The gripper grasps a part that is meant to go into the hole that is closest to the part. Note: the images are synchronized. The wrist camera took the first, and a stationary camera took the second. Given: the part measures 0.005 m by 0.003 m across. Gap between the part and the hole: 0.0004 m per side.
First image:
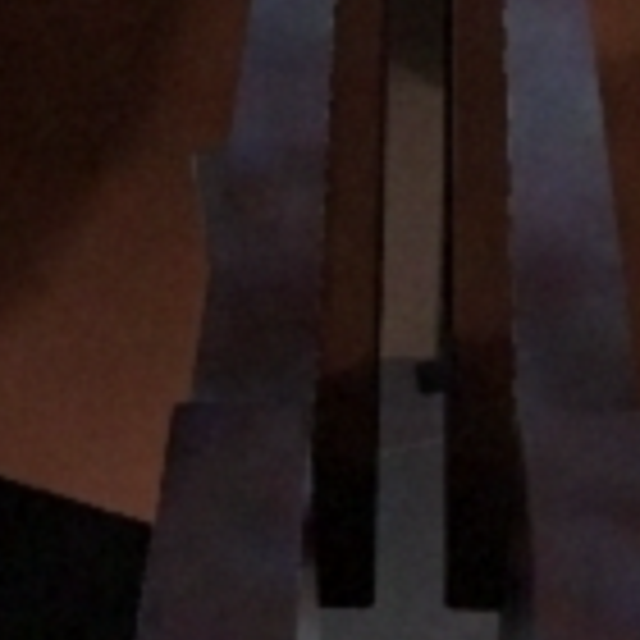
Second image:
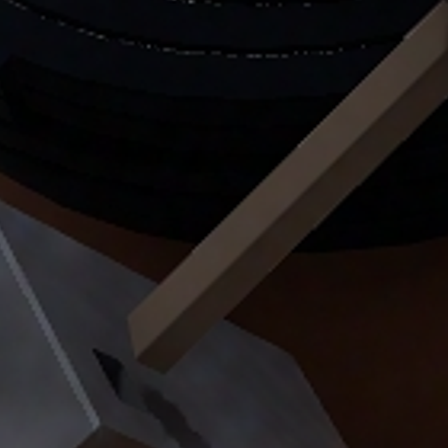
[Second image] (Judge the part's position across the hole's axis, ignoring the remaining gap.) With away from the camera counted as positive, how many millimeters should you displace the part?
-4 mm
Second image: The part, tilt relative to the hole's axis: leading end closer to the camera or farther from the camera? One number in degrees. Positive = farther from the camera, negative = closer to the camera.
+11
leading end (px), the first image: (409, 342)
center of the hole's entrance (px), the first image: (449, 373)
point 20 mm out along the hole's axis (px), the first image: (420, 203)
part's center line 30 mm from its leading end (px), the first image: (415, 110)
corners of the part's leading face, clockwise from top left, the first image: (379, 327), (439, 329), (438, 359), (378, 357)
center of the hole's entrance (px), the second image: (120, 381)
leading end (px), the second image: (146, 345)
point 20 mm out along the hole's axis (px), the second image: (313, 199)
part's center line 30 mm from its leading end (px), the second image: (413, 80)
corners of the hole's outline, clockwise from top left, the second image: (90, 346), (122, 362), (151, 416), (119, 401)
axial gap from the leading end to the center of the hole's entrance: 2 mm
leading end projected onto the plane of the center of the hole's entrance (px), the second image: (126, 364)
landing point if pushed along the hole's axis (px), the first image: (412, 360)
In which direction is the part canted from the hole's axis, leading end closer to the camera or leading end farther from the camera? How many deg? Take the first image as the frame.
farther, 9°
